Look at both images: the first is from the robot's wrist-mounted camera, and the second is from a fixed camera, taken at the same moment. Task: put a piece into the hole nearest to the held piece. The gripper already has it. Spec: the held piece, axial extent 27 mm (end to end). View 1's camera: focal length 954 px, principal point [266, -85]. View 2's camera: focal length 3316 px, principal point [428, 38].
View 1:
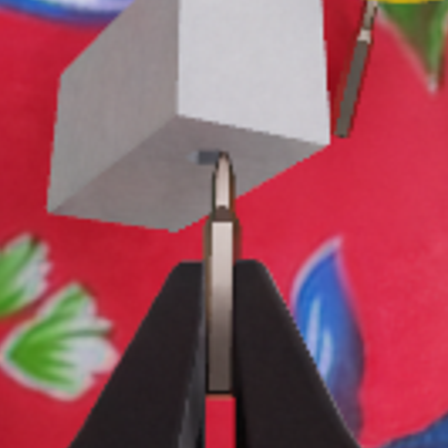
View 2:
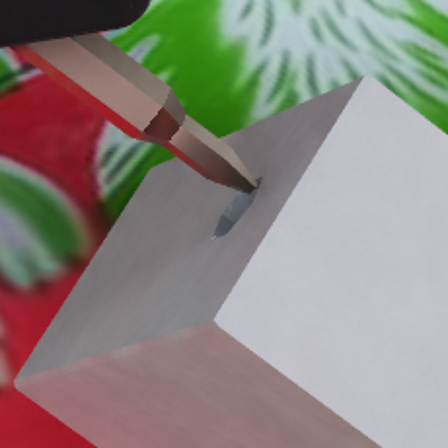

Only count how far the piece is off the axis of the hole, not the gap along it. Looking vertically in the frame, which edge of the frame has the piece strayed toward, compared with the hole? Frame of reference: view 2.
The top edge
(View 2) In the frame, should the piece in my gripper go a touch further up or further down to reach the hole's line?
down
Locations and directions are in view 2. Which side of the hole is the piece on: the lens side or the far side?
the lens side
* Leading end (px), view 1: [223, 152]
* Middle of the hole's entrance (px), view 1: [207, 157]
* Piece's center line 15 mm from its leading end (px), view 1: [221, 280]
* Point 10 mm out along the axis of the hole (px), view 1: [207, 237]
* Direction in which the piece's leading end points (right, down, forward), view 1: [-0.01, -0.84, 0.55]
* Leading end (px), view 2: [252, 188]
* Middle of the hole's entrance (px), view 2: [237, 207]
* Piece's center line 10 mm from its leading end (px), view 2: [140, 104]
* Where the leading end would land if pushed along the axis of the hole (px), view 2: [263, 196]
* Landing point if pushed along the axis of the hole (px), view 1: [223, 145]
